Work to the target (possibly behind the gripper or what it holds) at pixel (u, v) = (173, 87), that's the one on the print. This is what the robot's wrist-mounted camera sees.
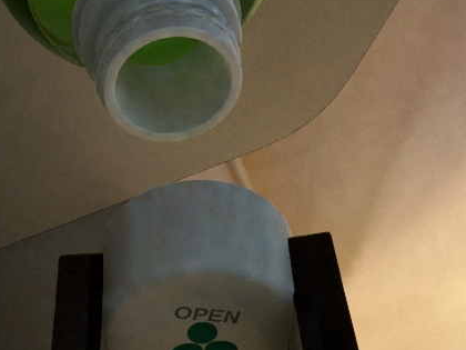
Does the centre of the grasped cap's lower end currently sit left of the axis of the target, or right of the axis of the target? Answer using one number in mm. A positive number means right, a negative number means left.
-2.6
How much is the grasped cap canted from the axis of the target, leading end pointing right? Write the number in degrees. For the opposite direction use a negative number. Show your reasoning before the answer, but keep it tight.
Leading end at [195, 245]
10 mm back along its center line: [199, 295]
If it were straight, that would be at [206, 293]
The difference has a component of 8.0 px left
At about 6.78 px/mm, that's 8.0 / 6.78 = 1.2 mm
Its tail end leans asin(1.2 / 10) = 7° that way, so its leading end points right
So: +7
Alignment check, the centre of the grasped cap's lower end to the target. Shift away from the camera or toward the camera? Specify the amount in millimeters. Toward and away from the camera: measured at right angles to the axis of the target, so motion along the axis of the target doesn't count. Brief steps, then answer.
Leading end at [195, 245], target at [173, 87]
Gap along the axis ≈ 31.2 mm
Pushed straight on, it lands at [167, 122]
Its miss has a component of 32.9 px away from the camera
Scale that way ≈ 4.45 px/mm
Offset = 32.9 / 4.45 = 7.4 mm
So: toward, 7.4 mm
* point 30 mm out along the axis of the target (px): [202, 203]
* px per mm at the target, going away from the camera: 4.6
